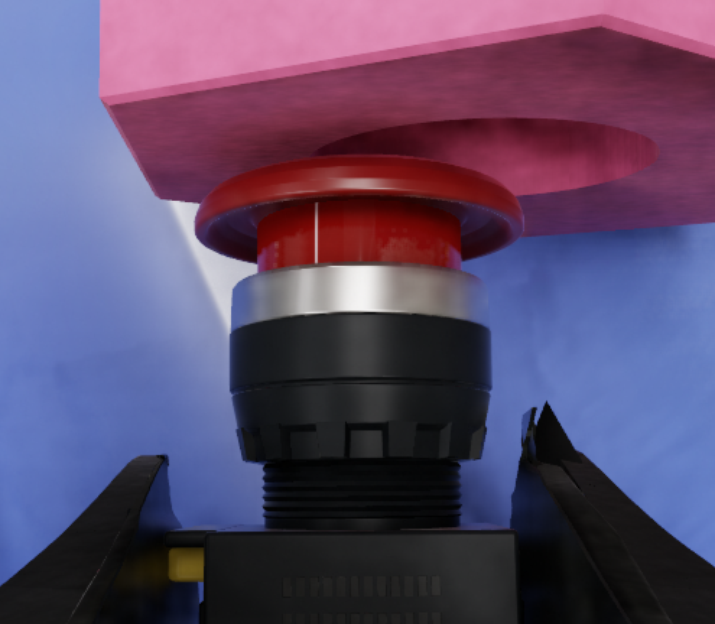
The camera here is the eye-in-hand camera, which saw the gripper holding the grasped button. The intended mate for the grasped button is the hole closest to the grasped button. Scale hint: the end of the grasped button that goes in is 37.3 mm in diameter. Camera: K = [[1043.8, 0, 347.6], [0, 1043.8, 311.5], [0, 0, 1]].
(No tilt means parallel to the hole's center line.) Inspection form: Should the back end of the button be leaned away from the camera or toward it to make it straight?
The back end should be leaned 5° away from the camera.
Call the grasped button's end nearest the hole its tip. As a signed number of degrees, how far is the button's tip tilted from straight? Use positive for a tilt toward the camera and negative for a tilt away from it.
-5°
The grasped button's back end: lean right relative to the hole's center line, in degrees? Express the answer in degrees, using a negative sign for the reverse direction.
1
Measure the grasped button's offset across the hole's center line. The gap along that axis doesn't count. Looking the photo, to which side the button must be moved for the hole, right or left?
Right
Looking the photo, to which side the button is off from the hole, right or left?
Left
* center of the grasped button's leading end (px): (358, 185)
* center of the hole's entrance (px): (479, 164)
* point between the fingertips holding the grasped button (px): (350, 518)
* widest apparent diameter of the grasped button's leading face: 273 px
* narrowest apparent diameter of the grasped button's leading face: 80 px
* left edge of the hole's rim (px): (306, 168)
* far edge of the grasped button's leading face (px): (365, 220)
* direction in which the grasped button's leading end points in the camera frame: [-0.01, -0.98, 0.17]
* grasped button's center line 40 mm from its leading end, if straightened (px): (361, 538)
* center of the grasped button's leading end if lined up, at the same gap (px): (479, 184)
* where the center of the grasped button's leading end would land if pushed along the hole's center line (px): (358, 165)
